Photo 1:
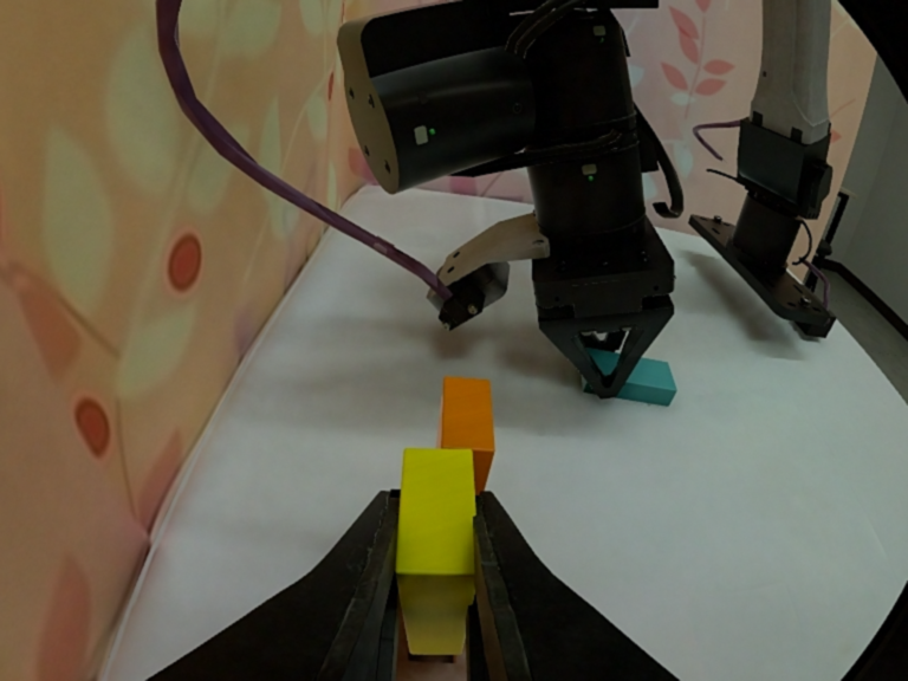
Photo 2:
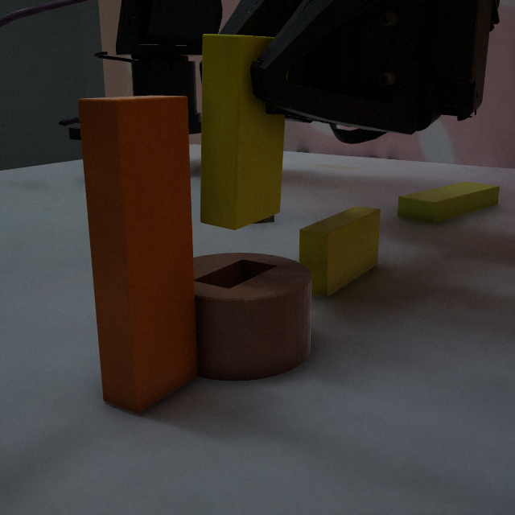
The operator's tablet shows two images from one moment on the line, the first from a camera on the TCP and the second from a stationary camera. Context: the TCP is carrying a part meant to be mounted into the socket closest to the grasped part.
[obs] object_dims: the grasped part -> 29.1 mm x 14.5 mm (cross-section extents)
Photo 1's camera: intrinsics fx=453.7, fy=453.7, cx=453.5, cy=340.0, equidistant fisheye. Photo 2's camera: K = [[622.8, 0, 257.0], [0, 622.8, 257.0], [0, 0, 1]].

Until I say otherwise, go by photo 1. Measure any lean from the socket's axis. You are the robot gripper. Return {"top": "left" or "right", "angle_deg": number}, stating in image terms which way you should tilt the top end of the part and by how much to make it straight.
{"top": "right", "angle_deg": 4}
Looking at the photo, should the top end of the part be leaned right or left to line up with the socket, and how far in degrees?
Right, 4°
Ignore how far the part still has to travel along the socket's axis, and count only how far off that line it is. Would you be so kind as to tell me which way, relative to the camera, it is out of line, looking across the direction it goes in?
Toward the camera
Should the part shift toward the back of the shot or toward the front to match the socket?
Toward the back
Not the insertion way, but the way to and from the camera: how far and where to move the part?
2.6 mm farther from the camera
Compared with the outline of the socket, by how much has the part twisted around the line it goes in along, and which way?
Anticlockwise, 2°.
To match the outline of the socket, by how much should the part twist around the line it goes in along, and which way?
Clockwise, 2°.
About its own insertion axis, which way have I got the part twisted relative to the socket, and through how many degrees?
Counterclockwise, through 2 degrees.
